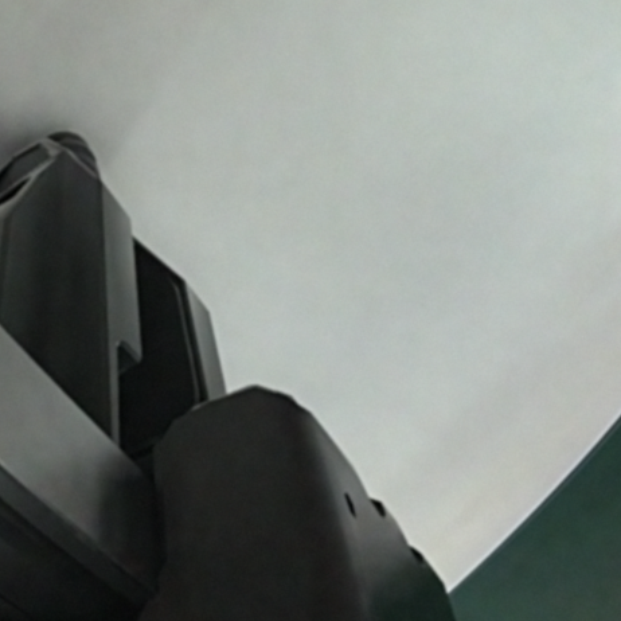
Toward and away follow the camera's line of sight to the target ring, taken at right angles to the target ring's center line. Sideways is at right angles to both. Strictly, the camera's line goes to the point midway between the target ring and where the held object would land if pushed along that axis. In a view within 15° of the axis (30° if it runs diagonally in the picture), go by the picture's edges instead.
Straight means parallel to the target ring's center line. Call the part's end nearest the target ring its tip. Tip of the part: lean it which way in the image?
Left
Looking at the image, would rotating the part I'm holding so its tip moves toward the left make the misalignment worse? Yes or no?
No
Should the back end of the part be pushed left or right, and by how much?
Right, 14°
